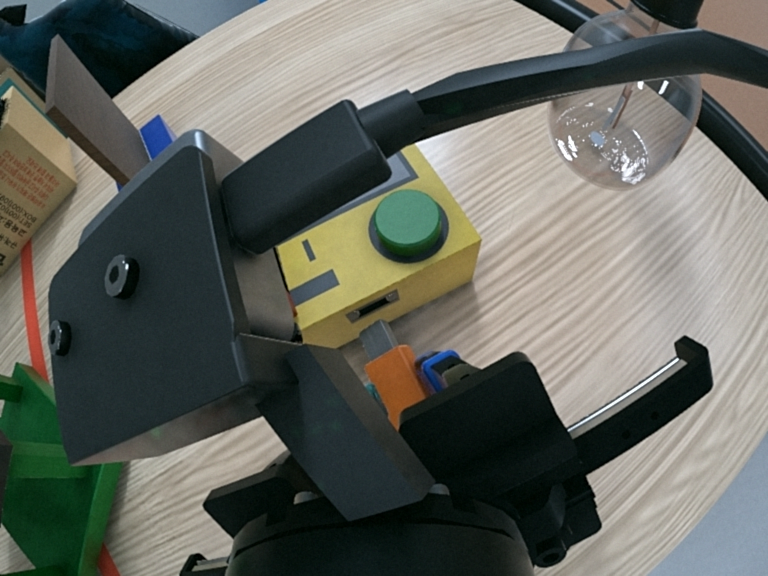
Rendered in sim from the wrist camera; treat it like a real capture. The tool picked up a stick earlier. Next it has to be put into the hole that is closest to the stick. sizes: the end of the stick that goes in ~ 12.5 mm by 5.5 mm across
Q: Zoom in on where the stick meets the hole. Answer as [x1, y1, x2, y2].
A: [300, 280, 460, 440]
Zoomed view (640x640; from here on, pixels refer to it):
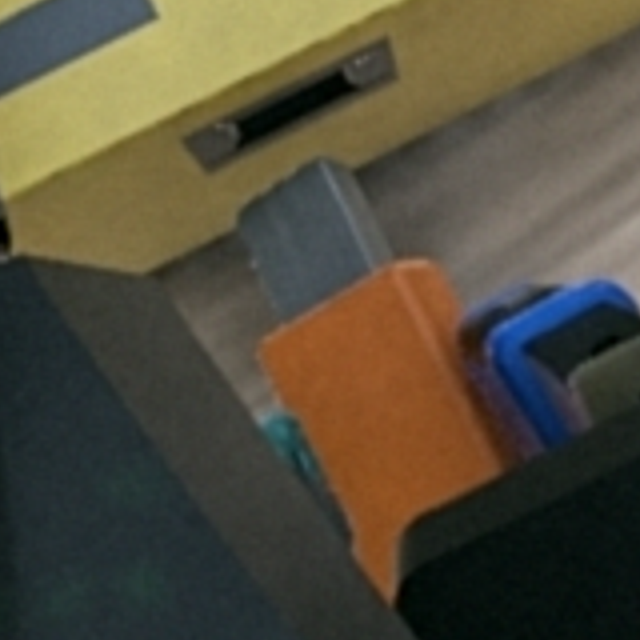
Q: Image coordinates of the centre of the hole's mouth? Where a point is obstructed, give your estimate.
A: (293, 108)
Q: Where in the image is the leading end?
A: (285, 182)
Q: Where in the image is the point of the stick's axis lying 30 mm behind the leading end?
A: (409, 439)
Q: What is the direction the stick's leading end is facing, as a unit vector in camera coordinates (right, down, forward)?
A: [-0.42, -0.84, 0.33]
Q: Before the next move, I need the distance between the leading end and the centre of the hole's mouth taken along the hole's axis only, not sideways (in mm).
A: 7 mm
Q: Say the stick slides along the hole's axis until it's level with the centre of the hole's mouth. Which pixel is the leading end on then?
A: (258, 126)
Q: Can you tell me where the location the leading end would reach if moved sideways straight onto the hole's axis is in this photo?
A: (321, 164)
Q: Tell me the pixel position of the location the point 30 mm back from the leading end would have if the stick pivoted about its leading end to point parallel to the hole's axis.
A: (413, 437)
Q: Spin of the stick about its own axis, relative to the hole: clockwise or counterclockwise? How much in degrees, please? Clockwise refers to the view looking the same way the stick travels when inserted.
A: counterclockwise, 27°
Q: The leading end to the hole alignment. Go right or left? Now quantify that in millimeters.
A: right, 4 mm
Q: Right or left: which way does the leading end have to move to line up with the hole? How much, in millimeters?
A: right, 4 mm
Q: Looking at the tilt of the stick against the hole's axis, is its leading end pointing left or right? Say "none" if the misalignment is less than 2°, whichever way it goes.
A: none
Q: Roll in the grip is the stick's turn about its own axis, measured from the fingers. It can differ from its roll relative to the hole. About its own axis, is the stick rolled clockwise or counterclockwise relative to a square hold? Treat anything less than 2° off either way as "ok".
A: counterclockwise
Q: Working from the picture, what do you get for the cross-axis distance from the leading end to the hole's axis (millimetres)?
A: 4 mm
